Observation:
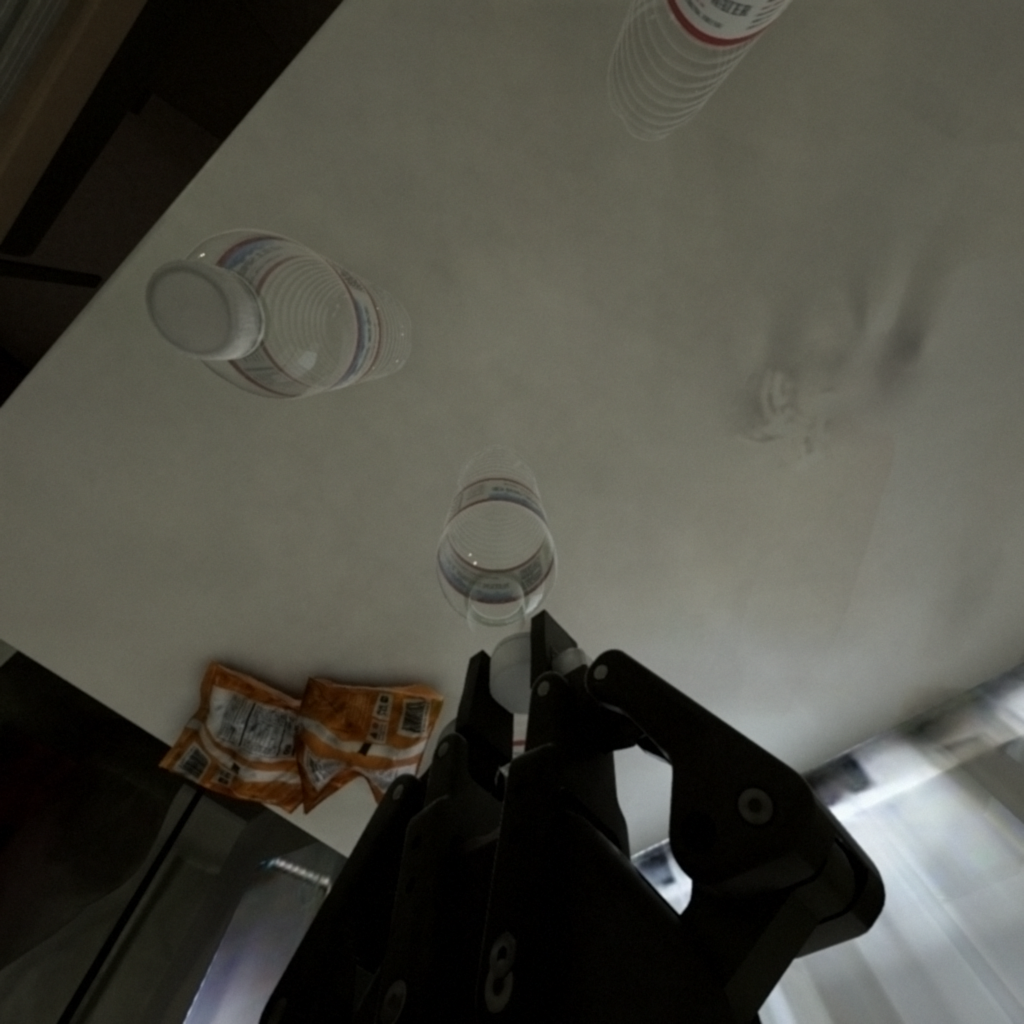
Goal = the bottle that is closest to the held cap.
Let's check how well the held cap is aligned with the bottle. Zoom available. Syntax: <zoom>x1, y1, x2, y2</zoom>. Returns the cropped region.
<zoom>420, 530, 640, 750</zoom>
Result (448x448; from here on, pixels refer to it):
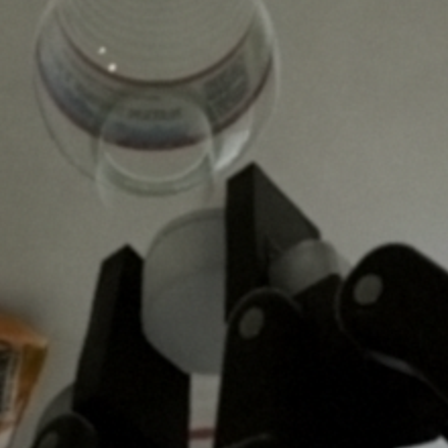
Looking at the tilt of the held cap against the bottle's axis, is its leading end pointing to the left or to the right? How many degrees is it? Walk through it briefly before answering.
Leading end at (215, 265)
10 mm back along its center line: (216, 304)
If it were straight, that would be at (219, 303)
The difference has a component of 2.2 px to the left
At about 5.39 px/mm, that's 2.2 / 5.39 = 0.4 mm
Its back end leans asin(0.4 / 10) = 2° that way, so its leading end points to the right
Answer: right, 2°
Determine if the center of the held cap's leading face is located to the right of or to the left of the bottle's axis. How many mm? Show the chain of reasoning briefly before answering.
Leading end at (215, 265), bottle at (156, 142)
Gap along the axis ≈ 25.6 mm
Pushed straight on, it lands at (208, 186)
Its miss has a component of 50.2 px to the right
Scale that way ≈ 4.5 px/mm
Offset = 50.2 / 4.5 = 11.2 mm
Answer: right, 11.2 mm
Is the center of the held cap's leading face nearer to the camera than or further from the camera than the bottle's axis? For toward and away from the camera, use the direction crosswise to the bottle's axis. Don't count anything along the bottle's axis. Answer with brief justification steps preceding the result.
Leading end at (215, 265), bottle at (156, 142)
Gap along the axis ≈ 25.6 mm
Pushed straight on, it lands at (208, 186)
Its miss has a component of 46.6 px further from the camera
Scale that way ≈ 3.8 px/mm
Offset = 46.6 / 3.8 = 12.3 mm
Answer: further
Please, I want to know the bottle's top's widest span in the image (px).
135 px
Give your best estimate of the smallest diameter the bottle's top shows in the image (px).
115 px
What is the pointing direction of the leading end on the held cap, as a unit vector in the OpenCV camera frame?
[0.01, -0.39, 0.92]
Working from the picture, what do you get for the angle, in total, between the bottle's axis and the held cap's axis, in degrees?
3°
